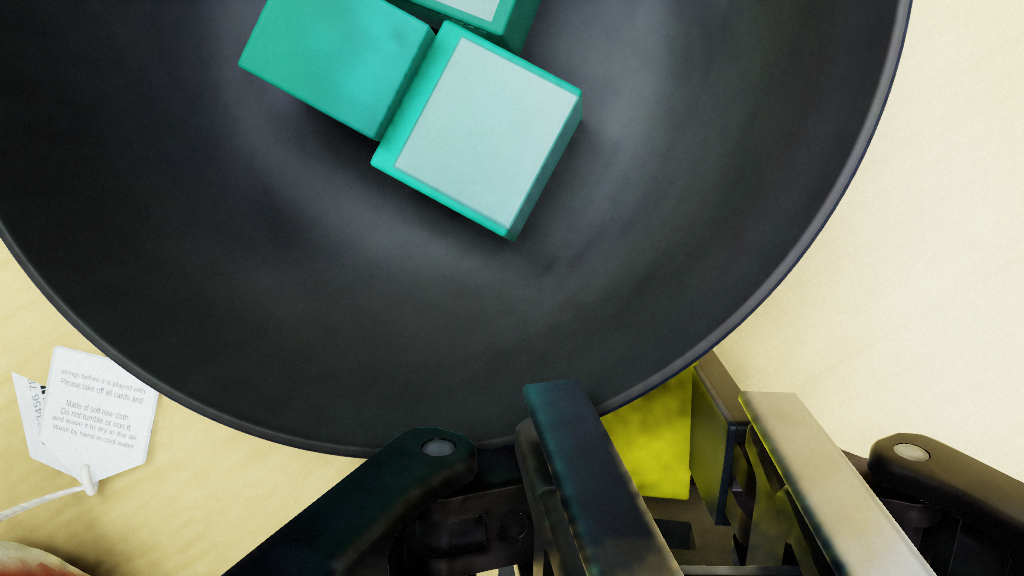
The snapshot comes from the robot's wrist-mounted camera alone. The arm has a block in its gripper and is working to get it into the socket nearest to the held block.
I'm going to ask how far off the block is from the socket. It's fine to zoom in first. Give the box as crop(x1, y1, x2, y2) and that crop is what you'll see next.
crop(480, 296, 760, 576)
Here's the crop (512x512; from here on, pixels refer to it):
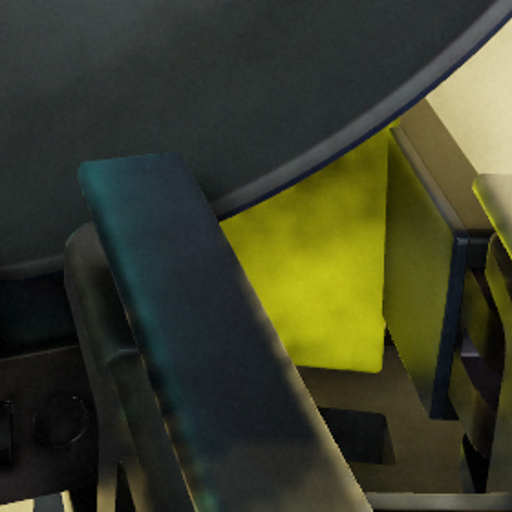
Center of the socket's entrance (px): (259, 424)
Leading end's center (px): (263, 345)
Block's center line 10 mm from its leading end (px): (268, 265)
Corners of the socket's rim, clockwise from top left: (138, 387), (385, 413), (396, 466), (125, 436)
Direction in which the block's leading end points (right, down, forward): [-0.05, 0.99, 0.10]
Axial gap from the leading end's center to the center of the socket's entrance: 7 mm
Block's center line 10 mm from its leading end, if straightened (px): (268, 264)
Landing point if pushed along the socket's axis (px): (259, 405)
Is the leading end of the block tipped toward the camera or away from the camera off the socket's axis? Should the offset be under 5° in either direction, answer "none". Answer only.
none
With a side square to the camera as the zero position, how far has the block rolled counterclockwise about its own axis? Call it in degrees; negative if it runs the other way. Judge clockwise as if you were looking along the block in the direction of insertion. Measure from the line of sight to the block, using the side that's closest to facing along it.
1
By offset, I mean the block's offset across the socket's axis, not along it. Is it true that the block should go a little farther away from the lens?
No
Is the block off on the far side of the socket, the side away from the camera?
Yes
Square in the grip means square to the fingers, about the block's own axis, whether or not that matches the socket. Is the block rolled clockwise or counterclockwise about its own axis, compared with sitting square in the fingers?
Clockwise
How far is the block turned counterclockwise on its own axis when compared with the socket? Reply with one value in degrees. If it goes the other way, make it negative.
0
